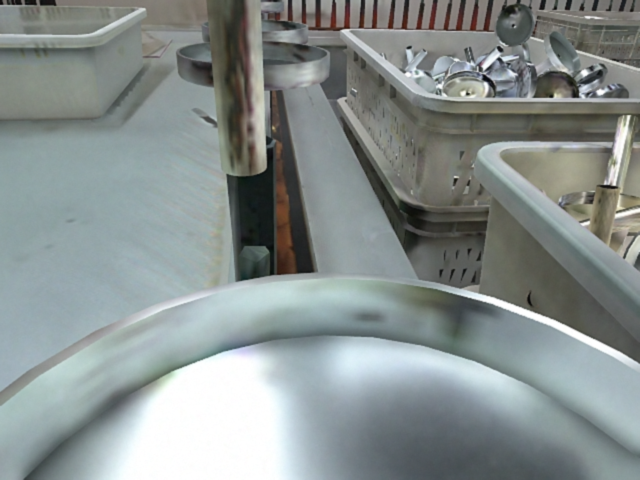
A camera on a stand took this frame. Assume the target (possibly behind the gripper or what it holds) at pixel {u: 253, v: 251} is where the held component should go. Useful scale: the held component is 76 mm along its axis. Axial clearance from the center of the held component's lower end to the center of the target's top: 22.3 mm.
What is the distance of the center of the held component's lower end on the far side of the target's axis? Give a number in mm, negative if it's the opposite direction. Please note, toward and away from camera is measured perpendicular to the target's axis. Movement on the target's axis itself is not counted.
+7.8

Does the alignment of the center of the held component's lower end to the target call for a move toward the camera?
Yes

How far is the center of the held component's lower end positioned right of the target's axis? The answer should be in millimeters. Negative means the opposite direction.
-1.6

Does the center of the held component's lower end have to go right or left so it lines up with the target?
Right

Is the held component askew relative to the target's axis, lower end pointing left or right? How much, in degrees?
1° right
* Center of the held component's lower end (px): [244, 167]
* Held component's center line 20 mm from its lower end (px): [239, 93]
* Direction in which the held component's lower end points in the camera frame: [-0.02, 0.86, 0.52]
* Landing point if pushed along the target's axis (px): [247, 238]
